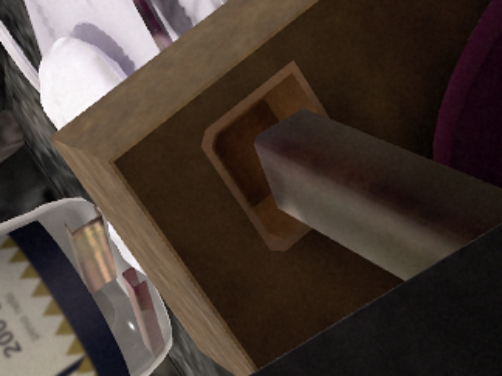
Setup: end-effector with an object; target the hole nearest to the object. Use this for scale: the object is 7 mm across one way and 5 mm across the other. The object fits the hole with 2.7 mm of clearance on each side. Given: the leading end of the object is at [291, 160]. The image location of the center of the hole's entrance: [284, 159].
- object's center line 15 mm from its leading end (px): [408, 218]
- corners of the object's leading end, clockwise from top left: [251, 138], [303, 107], [330, 182], [279, 213]
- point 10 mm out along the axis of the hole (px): [339, 174]
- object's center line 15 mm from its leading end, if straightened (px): [396, 189]
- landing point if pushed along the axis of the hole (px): [220, 141]

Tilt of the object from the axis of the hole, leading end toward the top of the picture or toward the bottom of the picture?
up

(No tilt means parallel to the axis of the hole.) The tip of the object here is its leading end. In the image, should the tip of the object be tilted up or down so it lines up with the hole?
down

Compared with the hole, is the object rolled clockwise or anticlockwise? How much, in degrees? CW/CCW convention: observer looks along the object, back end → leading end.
9° clockwise

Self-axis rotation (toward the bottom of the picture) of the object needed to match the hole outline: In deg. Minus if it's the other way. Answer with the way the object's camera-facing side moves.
9

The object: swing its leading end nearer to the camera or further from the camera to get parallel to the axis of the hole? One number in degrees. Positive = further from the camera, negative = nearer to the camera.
6

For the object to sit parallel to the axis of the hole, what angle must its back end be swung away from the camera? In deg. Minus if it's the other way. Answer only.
-6

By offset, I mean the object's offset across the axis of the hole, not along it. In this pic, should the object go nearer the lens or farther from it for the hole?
Farther

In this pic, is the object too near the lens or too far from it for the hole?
Too near
